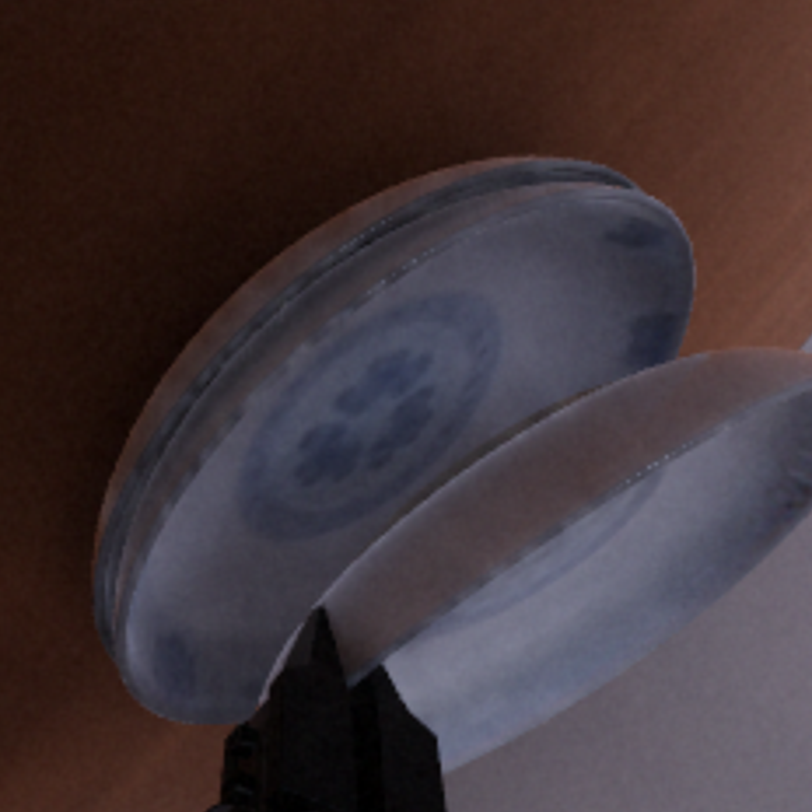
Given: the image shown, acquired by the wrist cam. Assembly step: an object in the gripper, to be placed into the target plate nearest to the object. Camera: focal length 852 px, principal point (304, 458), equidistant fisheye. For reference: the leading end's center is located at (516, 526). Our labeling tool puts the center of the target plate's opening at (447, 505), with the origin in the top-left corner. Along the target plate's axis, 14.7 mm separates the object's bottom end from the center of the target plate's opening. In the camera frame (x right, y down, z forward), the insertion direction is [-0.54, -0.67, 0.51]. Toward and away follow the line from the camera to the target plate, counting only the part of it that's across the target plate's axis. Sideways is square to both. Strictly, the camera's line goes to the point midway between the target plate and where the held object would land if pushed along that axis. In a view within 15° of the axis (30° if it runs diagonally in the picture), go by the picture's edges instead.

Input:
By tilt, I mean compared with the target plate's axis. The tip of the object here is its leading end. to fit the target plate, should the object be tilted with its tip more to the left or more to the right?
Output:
left

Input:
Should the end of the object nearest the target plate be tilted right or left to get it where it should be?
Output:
left

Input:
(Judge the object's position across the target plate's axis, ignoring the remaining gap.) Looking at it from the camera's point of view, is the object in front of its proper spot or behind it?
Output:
behind

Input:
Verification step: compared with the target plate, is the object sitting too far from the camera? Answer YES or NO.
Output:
YES

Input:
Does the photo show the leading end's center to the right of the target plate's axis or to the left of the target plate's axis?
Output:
right

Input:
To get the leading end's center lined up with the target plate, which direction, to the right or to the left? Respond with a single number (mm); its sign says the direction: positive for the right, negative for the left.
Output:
-10.5

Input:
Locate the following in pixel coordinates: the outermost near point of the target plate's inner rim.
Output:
(300, 359)

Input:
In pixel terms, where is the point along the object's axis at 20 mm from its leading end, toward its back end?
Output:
(554, 582)

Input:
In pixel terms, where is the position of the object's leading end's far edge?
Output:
(550, 570)

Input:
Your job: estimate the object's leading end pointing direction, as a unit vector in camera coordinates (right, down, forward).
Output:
[-0.43, -0.75, 0.51]

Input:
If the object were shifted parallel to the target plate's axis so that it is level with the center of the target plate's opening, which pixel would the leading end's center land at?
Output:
(484, 491)

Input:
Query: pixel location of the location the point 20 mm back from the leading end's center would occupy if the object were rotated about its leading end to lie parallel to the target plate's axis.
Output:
(561, 576)
